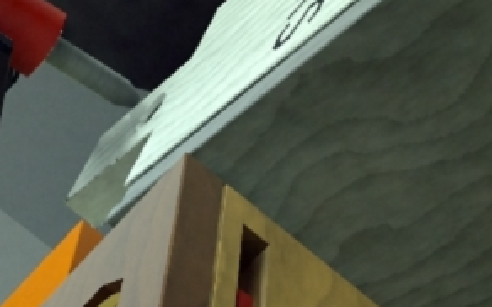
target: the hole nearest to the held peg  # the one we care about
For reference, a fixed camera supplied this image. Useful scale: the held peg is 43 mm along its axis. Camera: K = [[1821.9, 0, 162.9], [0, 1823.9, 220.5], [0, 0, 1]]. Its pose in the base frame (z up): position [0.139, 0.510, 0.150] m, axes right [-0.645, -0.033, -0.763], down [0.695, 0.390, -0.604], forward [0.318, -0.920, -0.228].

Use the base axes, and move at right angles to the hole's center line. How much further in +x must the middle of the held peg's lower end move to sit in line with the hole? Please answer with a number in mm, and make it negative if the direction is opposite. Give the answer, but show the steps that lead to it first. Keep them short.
Move down in the image ≈ -0.6 mm, along [0.96, 0.29, 0.00]
Move away from the camera ≈ -10.2 mm, along [0.29, -0.96, 0.00]
x: -0.6 × 0.96 + -10.2 × 0.29 = -3.5 mm
Answer: -3.5
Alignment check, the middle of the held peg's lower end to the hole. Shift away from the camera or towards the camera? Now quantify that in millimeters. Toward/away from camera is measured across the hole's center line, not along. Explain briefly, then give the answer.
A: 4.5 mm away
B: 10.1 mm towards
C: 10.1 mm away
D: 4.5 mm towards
Leading end at (136, 102), hole at (151, 110)
Gap along the axis ≈ 1.6 mm
Pushed straight in, it lands at (142, 107)
Its miss has a component of 9.1 px away from the camera
Scale that way ≈ 0.9 px/mm
Offset = 9.1 / 0.9 = 10.1 mm
Answer: B
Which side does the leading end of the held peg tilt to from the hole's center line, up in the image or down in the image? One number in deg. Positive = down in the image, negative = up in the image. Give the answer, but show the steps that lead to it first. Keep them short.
Leading end at (136, 102)
30 mm back along its center line: (16, 26)
If it were straight, that would be at (23, 11)
The difference has a component of 16.3 px down in the image
At about 4.93 px/mm, that's 16.3 / 4.93 = 3.3 mm
Its tail end leans asin(3.3 / 30) = 6° that way, so its leading end points up in the image
Answer: -6
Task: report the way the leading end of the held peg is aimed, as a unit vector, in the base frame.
[-0.07, -0.14, -0.99]
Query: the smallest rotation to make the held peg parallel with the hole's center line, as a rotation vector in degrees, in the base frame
[8, -4, 0]
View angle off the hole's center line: 79 degrees
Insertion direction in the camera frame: [0.76, 0.60, 0.23]
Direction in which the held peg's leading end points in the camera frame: [0.81, 0.49, 0.33]
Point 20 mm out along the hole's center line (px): (74, 48)
